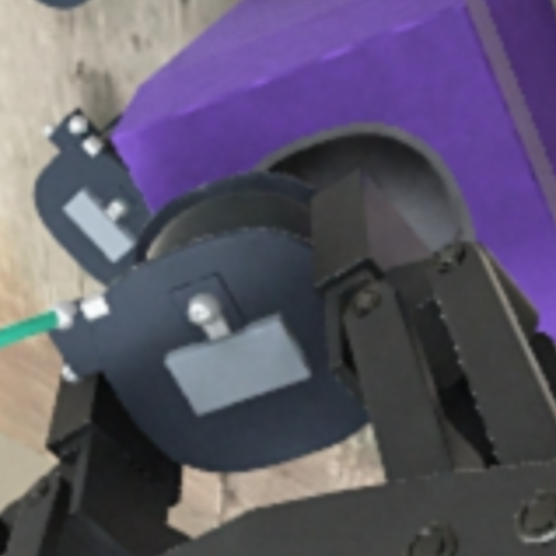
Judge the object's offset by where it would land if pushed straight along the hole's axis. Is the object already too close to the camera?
Yes

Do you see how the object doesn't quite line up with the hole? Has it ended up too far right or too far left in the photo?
It's ended up too far left.

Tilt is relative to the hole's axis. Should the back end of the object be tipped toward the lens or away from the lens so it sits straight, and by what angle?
Away from the lens, 1.6°

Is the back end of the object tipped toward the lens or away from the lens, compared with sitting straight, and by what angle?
Toward the lens, 1.6°

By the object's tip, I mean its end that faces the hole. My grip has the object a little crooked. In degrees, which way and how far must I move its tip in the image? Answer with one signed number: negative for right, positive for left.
-4.3°

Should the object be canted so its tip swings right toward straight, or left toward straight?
Right
